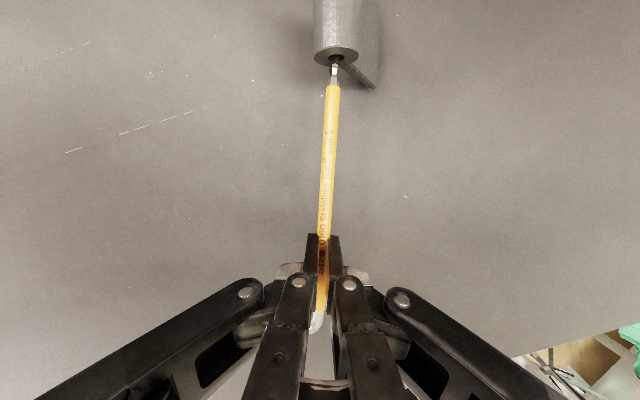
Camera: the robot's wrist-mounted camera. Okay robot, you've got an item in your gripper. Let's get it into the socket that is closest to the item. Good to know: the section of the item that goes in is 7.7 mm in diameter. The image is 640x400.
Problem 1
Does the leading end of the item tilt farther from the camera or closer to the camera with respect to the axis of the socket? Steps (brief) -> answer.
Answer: If it were straight, the item would be seen about 70° from end-on
It's seen about 63° from end-on
Its tail end leans 70 - 63 = 7° closer to the camera, so its leading end points farther from the camera
Answer: Farther
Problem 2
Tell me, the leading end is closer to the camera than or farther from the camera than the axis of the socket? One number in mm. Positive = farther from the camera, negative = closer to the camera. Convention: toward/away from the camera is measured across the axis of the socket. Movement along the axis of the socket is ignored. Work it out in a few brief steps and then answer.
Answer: Leading end at [334, 65], socket at [336, 58]
Gap along the axis ≈ 2.5 mm
Pushed straight in, it lands at [334, 59]
Its miss has a component of 1.6 px farther from the camera
Scale that way ≈ 0.83 px/mm
Offset = 1.6 / 0.83 = 1.9 mm
Answer: 1.9
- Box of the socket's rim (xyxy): [327, 54, 344, 61]
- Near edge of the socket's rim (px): [336, 54]
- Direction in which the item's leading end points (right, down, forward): [0.06, -0.99, -0.12]
